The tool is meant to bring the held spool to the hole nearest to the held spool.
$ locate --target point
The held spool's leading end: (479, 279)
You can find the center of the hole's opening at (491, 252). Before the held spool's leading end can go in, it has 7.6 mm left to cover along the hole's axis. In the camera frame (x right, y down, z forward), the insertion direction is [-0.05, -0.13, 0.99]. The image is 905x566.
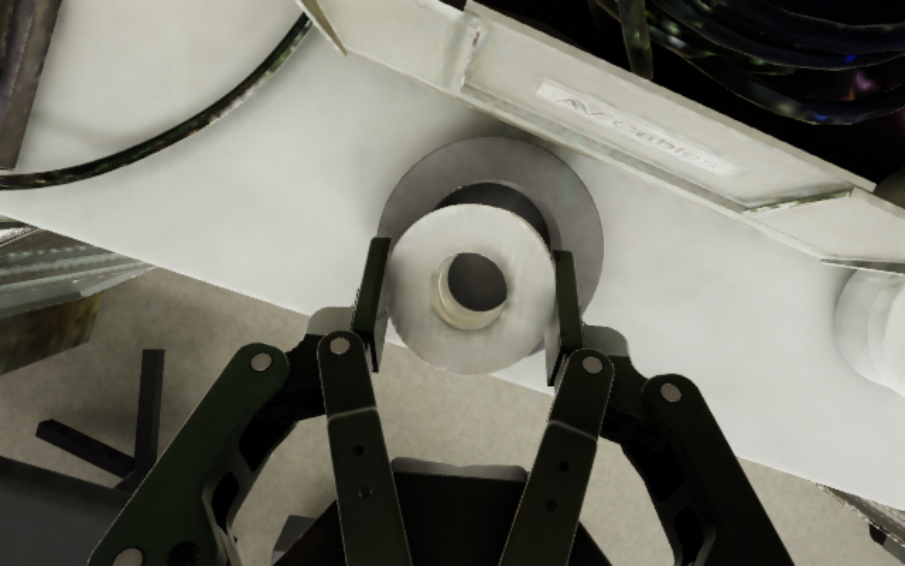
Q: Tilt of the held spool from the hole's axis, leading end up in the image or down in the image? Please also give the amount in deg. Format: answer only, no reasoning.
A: 0°

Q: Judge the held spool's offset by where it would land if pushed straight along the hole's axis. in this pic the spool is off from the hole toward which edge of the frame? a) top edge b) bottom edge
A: b

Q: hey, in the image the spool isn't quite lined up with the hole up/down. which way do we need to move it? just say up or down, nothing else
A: up

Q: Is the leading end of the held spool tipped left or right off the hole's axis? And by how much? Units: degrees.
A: Right, 12°

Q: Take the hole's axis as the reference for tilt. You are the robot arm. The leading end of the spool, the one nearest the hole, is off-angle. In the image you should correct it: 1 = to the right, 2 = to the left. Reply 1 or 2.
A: 2

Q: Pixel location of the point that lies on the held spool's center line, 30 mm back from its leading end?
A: (468, 291)

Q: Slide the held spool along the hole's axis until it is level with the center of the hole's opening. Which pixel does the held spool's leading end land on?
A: (477, 276)

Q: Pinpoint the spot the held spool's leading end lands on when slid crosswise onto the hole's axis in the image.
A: (493, 254)
